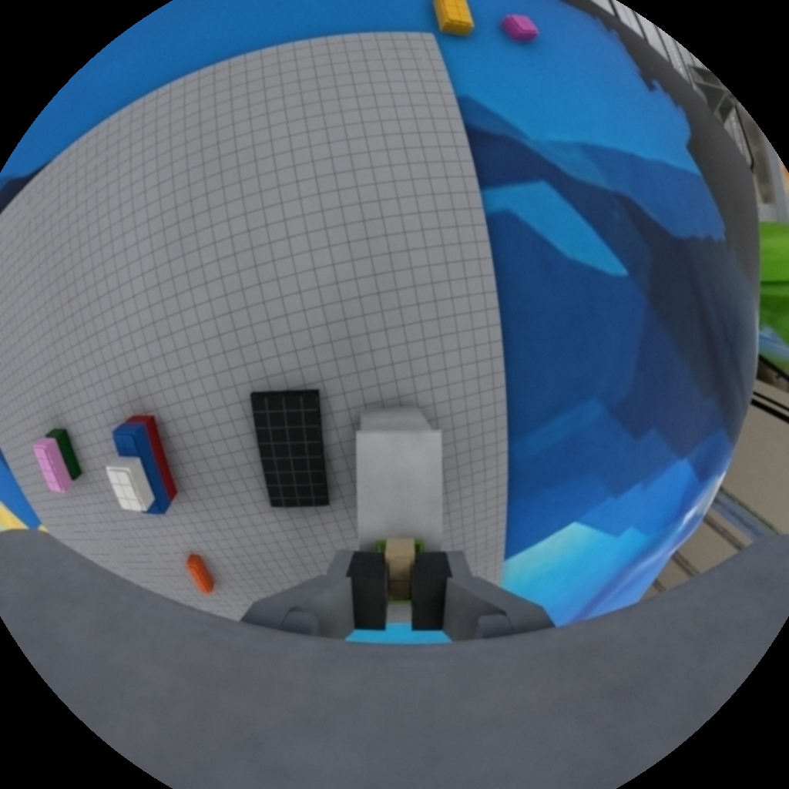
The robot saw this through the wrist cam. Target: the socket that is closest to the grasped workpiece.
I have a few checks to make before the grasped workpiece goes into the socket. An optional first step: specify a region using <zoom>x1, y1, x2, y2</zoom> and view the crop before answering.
<zoom>300, 440, 460, 600</zoom>
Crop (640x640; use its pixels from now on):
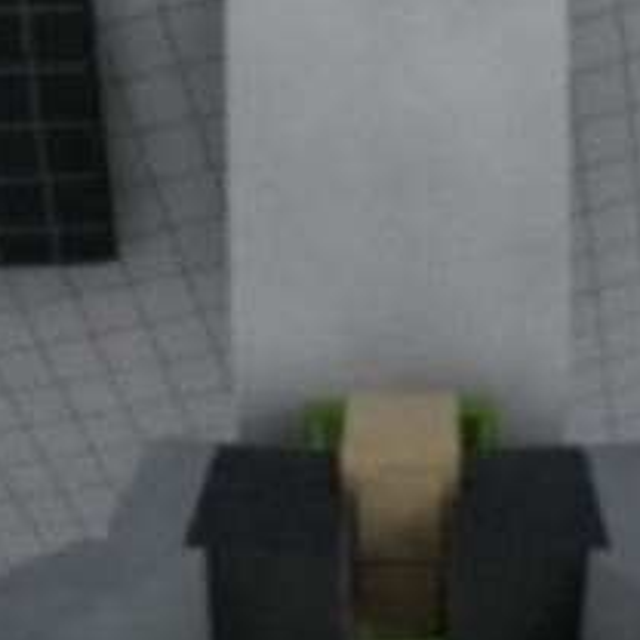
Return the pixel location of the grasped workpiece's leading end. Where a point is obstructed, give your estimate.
[401, 485]
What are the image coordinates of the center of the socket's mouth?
[401, 534]
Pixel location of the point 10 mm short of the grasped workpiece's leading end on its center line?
[399, 551]
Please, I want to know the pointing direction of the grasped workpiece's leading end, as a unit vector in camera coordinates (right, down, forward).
[0.04, 0.05, 1.00]
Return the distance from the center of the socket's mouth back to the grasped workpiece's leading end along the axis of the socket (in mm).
7 mm
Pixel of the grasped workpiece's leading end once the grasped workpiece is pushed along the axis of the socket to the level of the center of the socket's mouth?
[401, 450]
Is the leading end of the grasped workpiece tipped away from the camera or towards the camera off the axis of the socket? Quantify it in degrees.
Towards, 5°
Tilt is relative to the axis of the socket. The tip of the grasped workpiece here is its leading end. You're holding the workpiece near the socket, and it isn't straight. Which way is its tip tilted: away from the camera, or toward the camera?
toward
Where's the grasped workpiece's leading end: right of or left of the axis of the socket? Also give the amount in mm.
0 mm
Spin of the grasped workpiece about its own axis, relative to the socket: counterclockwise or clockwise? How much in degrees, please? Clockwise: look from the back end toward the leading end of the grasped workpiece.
Clockwise, 1°
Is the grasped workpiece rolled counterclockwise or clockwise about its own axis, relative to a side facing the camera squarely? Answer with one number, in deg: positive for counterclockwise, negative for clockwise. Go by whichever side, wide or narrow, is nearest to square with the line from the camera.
1
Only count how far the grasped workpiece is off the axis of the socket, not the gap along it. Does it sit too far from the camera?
No.
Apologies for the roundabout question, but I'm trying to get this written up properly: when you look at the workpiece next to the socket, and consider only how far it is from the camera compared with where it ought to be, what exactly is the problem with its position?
It's too close to the camera
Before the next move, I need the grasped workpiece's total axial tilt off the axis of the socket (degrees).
5°
